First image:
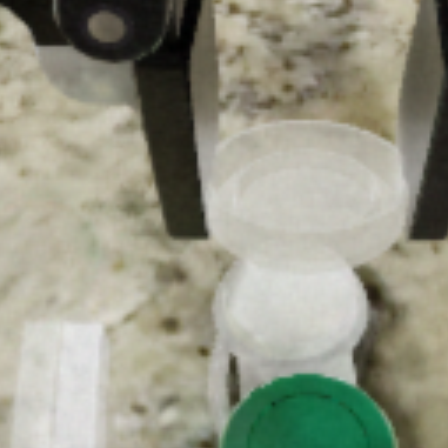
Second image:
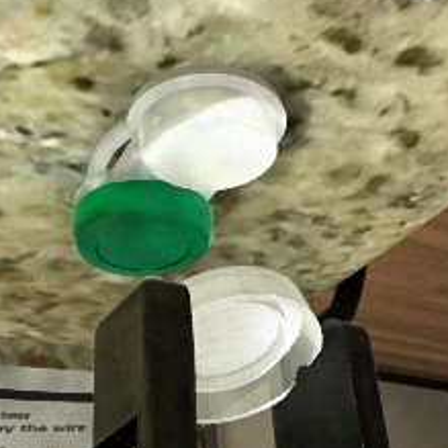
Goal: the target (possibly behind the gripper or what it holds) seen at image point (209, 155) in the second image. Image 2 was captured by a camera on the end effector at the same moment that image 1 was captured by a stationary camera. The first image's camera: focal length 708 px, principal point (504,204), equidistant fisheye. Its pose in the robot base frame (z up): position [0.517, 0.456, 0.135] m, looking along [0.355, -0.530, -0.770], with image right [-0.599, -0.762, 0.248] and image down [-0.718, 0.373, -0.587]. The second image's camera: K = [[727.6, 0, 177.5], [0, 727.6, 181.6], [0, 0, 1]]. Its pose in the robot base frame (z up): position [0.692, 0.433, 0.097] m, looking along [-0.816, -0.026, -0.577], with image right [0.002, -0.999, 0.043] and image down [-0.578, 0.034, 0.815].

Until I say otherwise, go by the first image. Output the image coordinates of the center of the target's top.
(290,290)

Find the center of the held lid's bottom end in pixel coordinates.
(306,208)

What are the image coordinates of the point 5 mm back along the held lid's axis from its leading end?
(307,181)

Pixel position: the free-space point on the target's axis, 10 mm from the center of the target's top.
(290,263)

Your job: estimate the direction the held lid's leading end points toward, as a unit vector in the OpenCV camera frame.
[-0.18, 0.83, 0.53]

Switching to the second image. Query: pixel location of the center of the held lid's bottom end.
(220,331)

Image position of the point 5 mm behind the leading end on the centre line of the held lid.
(227,353)

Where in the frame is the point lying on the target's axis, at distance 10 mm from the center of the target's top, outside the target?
(213,197)

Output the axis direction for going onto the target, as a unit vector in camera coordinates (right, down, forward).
[-0.04, -0.82, 0.58]

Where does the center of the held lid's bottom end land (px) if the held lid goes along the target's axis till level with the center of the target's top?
(207,172)

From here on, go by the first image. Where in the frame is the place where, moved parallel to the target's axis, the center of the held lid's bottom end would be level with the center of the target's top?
(303,312)

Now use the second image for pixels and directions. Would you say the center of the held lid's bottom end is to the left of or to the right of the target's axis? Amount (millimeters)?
1 mm left

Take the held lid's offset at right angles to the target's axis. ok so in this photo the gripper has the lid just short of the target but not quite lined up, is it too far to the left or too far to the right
too far to the left

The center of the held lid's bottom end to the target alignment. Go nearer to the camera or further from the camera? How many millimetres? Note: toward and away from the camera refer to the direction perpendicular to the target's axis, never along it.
6 mm nearer

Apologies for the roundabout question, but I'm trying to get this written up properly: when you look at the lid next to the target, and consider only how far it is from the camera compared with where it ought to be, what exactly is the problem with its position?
It's too far from the camera

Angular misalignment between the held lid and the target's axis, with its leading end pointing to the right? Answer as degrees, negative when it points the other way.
-11

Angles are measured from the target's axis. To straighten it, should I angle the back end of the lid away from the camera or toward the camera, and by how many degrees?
Away from the camera, 17 degrees

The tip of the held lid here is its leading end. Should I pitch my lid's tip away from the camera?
No.

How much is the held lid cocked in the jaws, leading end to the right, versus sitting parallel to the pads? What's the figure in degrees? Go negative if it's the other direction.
-1
